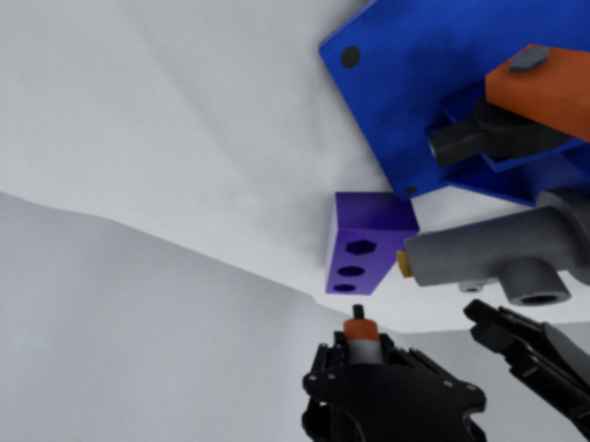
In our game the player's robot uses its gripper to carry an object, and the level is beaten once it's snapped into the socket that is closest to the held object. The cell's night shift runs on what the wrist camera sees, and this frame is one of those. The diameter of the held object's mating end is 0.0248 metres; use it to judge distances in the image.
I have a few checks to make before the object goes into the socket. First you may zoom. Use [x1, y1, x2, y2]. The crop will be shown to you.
[280, 200, 460, 380]
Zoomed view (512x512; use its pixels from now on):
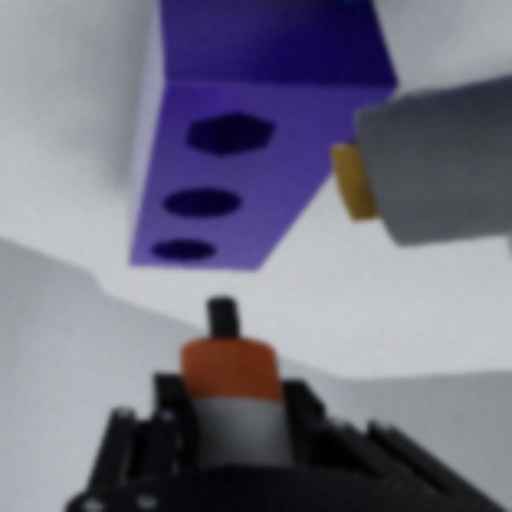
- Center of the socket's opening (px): [202, 203]
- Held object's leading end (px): [221, 299]
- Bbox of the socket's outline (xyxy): [162, 188, 241, 218]
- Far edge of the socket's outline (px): [203, 218]
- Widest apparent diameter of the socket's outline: 79 px
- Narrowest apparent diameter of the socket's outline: 30 px
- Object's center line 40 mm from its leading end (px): [238, 456]
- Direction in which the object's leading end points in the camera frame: [0.05, -0.81, 0.58]
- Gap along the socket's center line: 31.8 mm
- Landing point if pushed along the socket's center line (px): [211, 199]
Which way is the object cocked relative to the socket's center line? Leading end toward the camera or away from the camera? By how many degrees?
0°
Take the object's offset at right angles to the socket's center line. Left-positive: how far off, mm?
-3.1 mm
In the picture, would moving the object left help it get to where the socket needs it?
Yes
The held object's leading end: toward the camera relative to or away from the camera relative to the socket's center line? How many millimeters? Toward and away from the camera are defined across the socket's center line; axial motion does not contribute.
Hard to tell from this view: somewhere between 13.0 mm toward and 1.0 mm toward. I'd look again from closer, or from another side.
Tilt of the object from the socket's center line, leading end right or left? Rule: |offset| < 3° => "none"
none
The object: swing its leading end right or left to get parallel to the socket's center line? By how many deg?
0°
